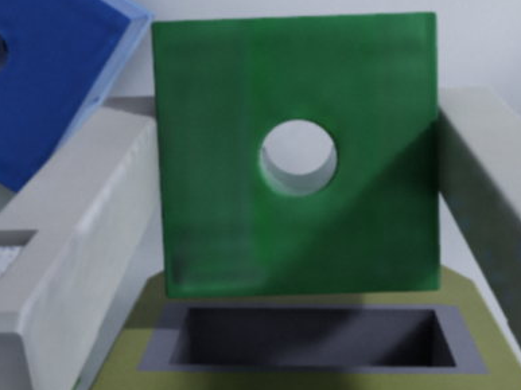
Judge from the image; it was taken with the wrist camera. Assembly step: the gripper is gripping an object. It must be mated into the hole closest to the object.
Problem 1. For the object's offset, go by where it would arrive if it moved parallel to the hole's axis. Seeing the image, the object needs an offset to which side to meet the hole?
The right

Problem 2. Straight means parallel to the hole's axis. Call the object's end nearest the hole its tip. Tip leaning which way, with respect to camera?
Toward the camera.

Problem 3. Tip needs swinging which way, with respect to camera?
Away from the camera.

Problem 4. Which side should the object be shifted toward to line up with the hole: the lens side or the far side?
the lens side

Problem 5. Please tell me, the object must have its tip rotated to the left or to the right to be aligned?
To the left.

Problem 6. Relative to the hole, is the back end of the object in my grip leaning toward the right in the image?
No

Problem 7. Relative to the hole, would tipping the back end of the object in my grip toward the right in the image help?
Yes
